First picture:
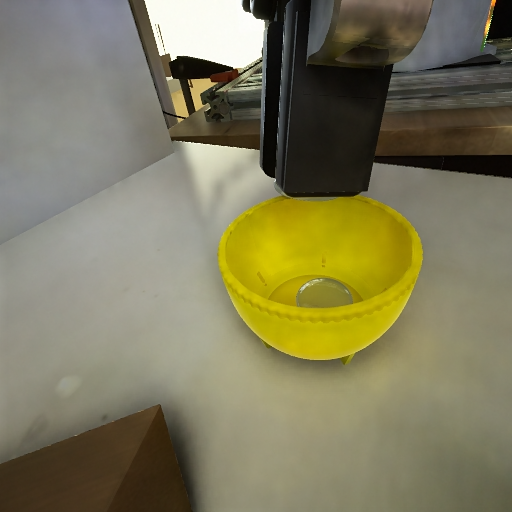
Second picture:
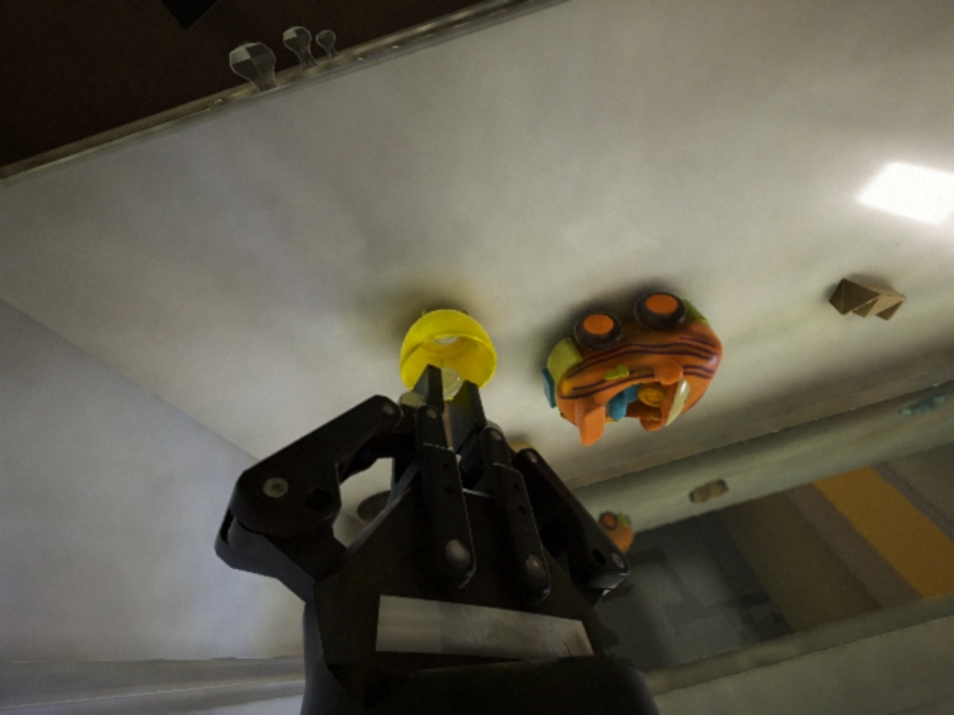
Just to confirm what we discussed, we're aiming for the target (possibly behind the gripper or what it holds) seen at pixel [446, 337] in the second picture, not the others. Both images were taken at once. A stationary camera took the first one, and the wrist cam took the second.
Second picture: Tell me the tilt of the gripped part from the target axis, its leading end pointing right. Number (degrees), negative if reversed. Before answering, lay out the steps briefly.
Leading end at (444, 381)
10 mm back along its center line: (445, 391)
If it were straight, that would be at (446, 395)
The difference has a component of 0.2 px left
At about 1.87 px/mm, that's 0.2 / 1.87 = 0.1 mm
Its back end leans asin(0.1 / 10) = 1° that way, so its leading end points right
So: 1
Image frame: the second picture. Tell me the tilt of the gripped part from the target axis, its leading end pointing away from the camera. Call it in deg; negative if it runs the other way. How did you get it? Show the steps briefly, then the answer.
Leading end at (444, 381)
10 mm back along its center line: (445, 391)
If it were straight, that would be at (446, 395)
The difference has a component of 3.0 px towards the camera
At about 1.17 px/mm, that's 3.0 / 1.17 = 2.6 mm
Its back end leans asin(2.6 / 10) = 15° that way, so its leading end points away from the camera
So: 15
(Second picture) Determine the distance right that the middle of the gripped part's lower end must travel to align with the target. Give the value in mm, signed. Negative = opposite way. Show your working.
Leading end at (444, 381), target at (446, 337)
Gap along the axis ≈ 36.2 mm
Pushed straight on, it lands at (437, 338)
Its miss has a component of 9.7 px left
Scale that way ≈ 1.58 px/mm
Offset = 9.7 / 1.58 = 6.1 mm
So: 6.1
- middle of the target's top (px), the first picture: (324, 289)
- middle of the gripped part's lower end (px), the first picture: (308, 193)
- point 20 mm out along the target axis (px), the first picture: (325, 245)
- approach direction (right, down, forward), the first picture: [0.13, 0.76, 0.63]
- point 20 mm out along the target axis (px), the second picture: (450, 359)
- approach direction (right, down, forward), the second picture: [-0.19, -0.70, 0.69]
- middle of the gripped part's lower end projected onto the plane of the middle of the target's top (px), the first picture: (310, 282)
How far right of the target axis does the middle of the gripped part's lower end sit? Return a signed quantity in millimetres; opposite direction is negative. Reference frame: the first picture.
-5.0
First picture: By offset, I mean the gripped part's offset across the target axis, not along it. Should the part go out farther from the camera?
No
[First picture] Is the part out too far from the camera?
Yes
